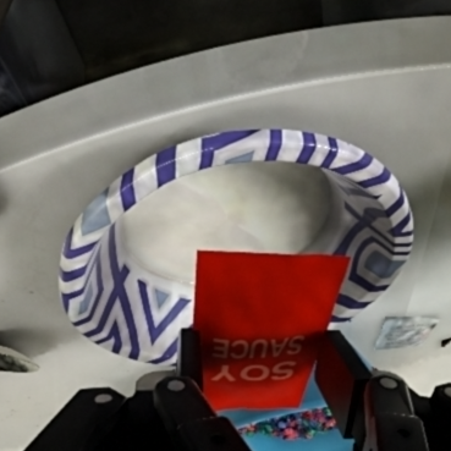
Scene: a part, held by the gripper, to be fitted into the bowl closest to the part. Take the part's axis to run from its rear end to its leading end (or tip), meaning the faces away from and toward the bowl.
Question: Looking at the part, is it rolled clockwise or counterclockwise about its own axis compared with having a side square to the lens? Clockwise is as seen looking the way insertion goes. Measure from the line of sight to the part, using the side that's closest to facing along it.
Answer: Clockwise
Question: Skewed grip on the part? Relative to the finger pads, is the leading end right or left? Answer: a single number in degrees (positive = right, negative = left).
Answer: -0.3
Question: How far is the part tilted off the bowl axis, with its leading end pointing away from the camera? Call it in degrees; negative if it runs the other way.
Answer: +12.1
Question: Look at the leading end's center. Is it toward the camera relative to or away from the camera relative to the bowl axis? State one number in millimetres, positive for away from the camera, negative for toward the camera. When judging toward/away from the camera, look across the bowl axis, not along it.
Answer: -12
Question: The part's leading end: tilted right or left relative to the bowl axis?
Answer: Right
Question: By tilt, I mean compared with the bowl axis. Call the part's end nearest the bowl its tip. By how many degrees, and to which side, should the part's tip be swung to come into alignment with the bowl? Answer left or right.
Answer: 3.8 degrees, left
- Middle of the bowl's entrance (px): (244, 284)
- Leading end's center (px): (257, 344)
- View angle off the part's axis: 51.7 degrees
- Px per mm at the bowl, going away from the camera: 1.3
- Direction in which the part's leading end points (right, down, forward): [-0.04, -0.78, 0.63]
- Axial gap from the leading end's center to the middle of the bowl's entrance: 34 mm
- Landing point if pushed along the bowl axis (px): (240, 267)
